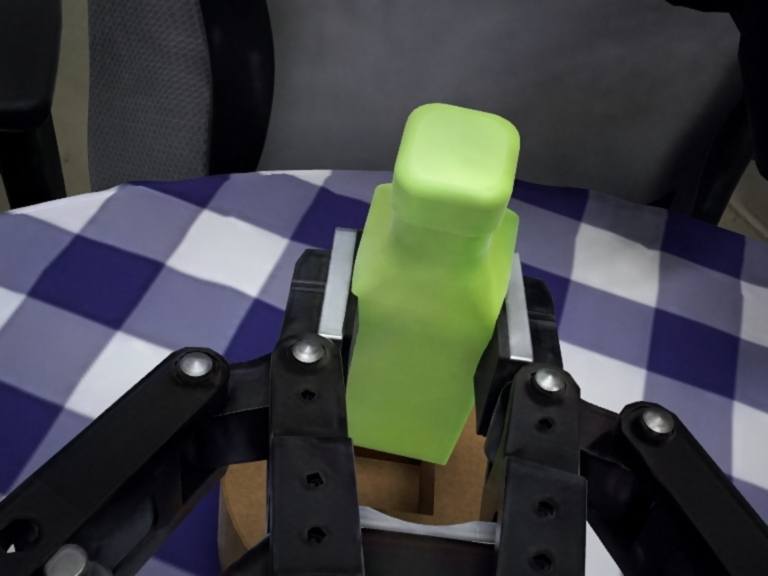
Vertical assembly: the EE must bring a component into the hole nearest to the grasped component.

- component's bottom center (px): [399, 405]
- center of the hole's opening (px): [382, 461]
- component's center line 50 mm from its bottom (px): [416, 330]
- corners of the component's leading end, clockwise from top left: [358, 347], [460, 369], [442, 466], [335, 442]
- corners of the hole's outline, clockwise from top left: [335, 410], [436, 425], [433, 516], [324, 501]
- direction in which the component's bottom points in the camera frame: [-0.07, 0.48, 0.88]
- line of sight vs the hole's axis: 31°
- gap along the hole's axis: 36.0 mm
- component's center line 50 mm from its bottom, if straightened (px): [435, 294]
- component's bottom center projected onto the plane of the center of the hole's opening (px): [379, 466]
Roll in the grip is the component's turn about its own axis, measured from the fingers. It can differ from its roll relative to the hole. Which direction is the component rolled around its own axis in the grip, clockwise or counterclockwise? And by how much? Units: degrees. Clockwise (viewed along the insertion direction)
clockwise, 6°
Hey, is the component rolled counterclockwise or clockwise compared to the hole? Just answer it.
clockwise
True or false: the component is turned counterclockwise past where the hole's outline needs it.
False
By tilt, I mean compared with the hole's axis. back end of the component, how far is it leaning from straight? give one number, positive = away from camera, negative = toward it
-14°
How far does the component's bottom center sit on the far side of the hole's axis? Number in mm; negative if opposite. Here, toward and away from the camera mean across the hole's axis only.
-1.9
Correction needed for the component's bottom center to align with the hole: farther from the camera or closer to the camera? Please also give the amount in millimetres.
farther, 1.9 mm
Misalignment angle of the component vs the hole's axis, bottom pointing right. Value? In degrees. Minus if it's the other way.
+2
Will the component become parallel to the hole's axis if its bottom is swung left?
yes
